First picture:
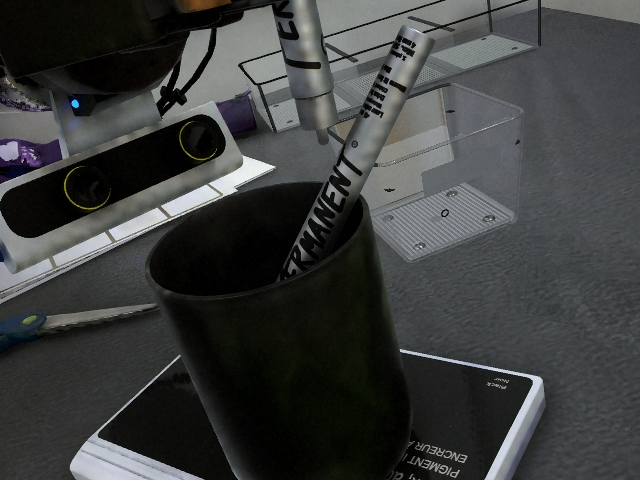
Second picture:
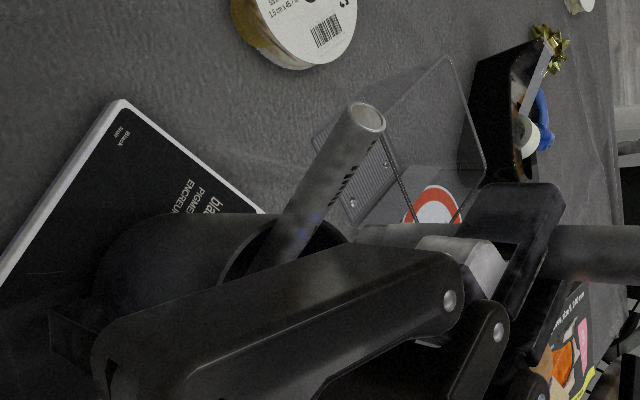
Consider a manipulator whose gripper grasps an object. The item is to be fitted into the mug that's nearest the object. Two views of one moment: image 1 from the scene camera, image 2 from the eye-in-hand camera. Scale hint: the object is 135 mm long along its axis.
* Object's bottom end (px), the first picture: [324, 145]
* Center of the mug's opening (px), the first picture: [255, 232]
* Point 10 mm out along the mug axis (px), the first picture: [247, 207]
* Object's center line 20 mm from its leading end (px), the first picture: [311, 86]
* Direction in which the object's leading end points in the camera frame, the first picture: [0.21, 0.89, 0.40]
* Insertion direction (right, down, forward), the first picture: [0.24, 0.86, 0.45]
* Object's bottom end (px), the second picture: [354, 242]
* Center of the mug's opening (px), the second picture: [298, 322]
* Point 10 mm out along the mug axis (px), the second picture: [316, 327]
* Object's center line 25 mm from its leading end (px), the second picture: [412, 245]
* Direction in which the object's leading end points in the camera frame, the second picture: [-0.66, 0.03, 0.75]
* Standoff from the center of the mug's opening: 26.7 mm
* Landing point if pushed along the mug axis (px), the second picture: [300, 238]
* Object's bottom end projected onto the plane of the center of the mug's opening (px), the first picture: [342, 215]
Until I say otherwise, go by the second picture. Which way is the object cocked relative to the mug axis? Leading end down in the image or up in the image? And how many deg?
1 degree down
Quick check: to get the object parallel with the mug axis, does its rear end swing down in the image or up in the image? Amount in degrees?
1 degree down
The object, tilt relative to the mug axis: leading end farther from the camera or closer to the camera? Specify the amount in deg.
4 degrees farther
